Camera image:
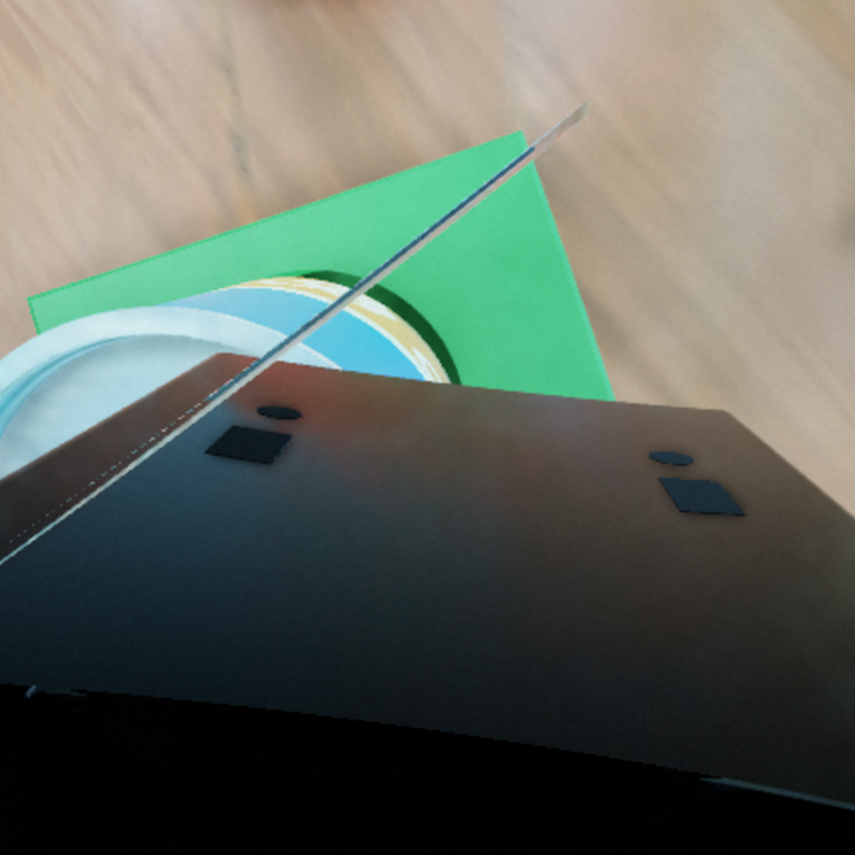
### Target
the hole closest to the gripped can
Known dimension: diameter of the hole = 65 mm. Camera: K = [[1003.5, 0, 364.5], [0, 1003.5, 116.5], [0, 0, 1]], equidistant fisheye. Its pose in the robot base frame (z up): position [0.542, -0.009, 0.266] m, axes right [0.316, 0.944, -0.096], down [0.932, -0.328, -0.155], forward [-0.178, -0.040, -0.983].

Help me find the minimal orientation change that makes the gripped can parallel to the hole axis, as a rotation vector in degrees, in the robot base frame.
[-1, -3, 0]
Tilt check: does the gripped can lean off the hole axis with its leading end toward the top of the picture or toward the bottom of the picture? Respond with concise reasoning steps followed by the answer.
Leading end at [291, 446]
10 mm back along its center line: [281, 458]
If it were straight, that would be at [282, 456]
The difference has a component of 2.8 px toward the bottom of the picture
At about 5.47 px/mm, that's 2.8 / 5.47 = 0.5 mm
Its tail end leans asin(0.5 / 10) = 3° that way, so its leading end points toward the top of the picture
Answer: up
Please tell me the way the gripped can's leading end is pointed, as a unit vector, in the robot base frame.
[-0.05, 0.02, -1.00]
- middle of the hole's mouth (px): [313, 420]
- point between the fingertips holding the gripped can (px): [435, 600]
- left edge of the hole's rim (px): [167, 414]
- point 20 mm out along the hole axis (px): [298, 434]
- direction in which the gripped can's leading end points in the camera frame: [0.10, 0.10, 0.99]
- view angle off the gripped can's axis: 16 degrees
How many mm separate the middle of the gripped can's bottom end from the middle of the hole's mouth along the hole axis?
Can't tell exactly when looking along the axis: roughly 9 to 32 mm. A side view would settle it.
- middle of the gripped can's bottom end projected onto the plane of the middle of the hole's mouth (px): [313, 424]
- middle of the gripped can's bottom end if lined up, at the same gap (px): [291, 441]
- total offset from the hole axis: 1.0 mm
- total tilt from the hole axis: 3 degrees
